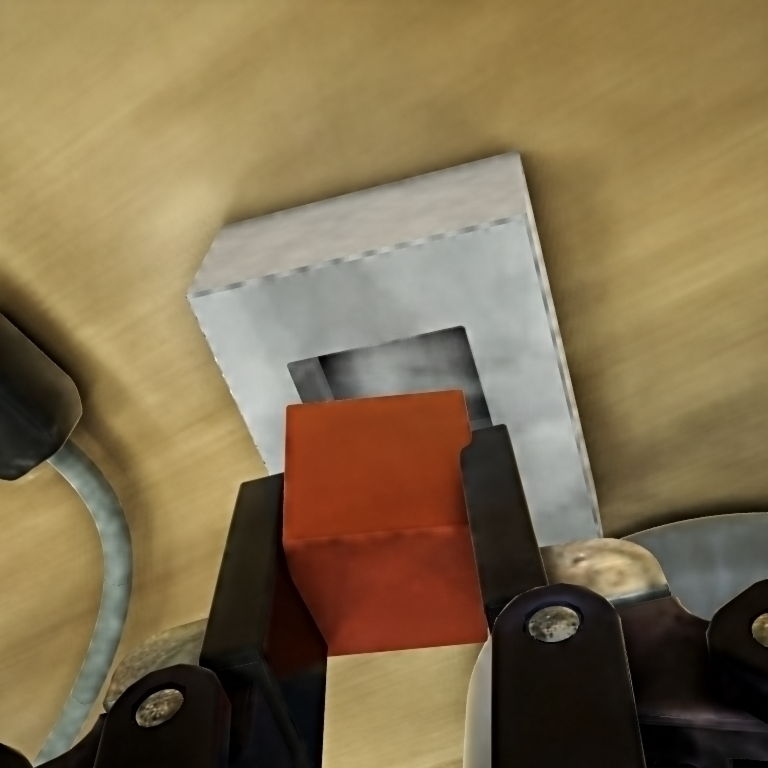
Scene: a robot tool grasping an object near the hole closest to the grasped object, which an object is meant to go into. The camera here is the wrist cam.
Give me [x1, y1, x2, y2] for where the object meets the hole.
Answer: [170, 180, 620, 630]
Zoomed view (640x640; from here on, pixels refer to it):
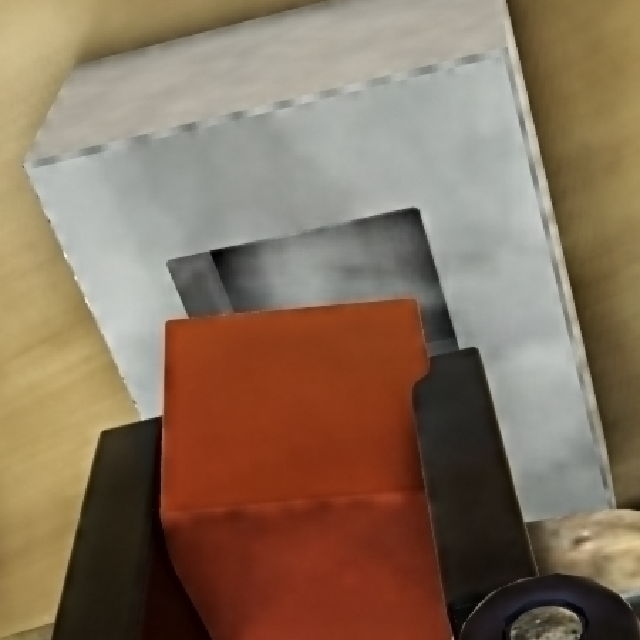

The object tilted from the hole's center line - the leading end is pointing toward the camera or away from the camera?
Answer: toward

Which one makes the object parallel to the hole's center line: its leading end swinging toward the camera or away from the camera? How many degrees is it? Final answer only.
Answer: away, 6 degrees

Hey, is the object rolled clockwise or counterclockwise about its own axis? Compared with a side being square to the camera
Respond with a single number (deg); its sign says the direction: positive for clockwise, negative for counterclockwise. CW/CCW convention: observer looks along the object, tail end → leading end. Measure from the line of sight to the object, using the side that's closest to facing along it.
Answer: -1

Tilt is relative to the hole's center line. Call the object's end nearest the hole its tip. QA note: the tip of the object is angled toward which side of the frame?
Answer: Left

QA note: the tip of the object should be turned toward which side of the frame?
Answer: Right

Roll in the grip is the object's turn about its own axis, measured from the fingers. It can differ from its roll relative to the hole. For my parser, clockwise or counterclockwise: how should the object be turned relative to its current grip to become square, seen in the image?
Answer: counterclockwise

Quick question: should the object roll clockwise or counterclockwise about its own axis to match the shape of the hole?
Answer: counterclockwise

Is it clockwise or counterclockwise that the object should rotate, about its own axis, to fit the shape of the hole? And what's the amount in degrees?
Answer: counterclockwise, 13 degrees

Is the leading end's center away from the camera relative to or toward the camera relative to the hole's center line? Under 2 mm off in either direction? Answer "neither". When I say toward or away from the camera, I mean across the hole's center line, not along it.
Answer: neither
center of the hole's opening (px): x=325, y=338
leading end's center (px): x=299, y=395
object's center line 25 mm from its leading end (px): x=315, y=589
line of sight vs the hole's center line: 37 degrees
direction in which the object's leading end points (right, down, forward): [-0.06, -0.65, 0.76]
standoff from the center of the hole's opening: 10.1 mm
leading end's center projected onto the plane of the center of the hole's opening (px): x=306, y=338
